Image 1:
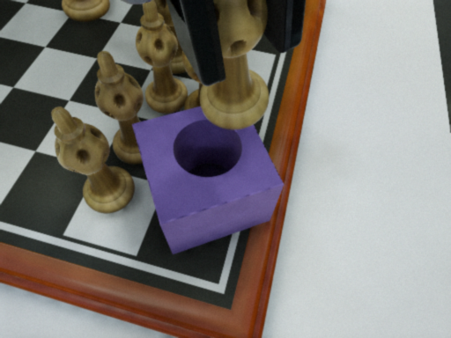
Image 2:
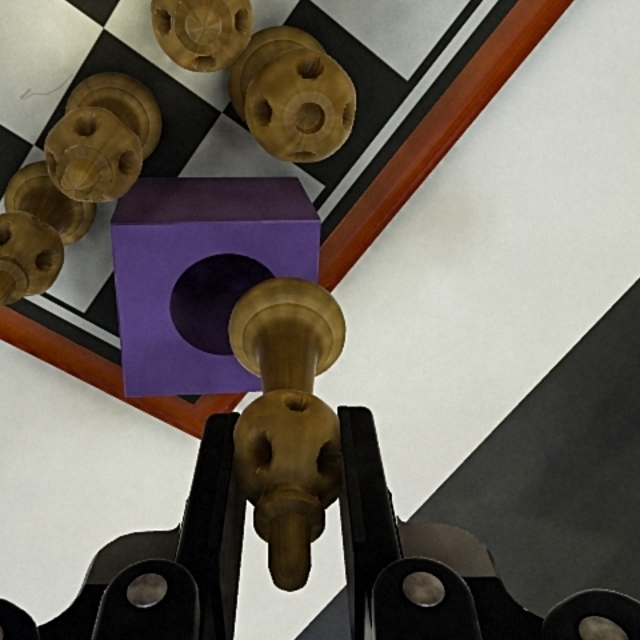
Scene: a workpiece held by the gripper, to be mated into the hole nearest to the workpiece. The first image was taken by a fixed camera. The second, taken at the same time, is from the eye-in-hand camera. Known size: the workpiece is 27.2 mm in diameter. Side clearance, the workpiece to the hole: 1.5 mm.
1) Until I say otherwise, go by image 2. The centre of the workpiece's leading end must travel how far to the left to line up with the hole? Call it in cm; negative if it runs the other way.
1.4
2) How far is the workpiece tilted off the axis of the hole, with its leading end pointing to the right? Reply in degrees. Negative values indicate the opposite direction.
8
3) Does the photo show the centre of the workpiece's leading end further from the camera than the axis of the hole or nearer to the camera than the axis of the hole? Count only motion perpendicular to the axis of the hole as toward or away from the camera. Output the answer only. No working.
nearer
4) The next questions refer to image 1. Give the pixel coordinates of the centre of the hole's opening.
(207, 146)
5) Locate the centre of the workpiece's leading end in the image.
(234, 102)
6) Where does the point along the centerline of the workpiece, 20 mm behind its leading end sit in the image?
(232, 68)
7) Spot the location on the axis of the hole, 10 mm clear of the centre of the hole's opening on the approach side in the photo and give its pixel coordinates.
(207, 133)
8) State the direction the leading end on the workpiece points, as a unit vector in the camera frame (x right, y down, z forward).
[0.07, 0.39, 0.92]
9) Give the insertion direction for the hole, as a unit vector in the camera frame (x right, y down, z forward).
[-0.02, 0.50, 0.87]
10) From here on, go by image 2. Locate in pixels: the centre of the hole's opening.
(227, 306)
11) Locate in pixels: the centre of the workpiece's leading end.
(287, 324)
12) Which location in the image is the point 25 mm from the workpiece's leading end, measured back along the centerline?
(287, 391)
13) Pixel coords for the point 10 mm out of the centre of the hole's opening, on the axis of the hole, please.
(229, 324)
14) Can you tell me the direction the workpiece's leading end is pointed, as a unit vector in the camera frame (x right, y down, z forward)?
[0.02, -0.48, 0.87]
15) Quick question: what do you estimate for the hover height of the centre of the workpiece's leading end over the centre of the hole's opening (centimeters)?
1.9
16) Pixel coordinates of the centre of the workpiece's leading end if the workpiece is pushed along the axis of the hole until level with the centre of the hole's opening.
(277, 289)
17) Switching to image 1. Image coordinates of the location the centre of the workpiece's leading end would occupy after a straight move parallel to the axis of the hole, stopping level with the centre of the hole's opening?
(232, 130)
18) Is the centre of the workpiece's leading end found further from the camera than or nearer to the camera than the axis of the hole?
further
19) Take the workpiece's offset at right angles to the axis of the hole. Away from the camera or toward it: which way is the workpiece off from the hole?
away
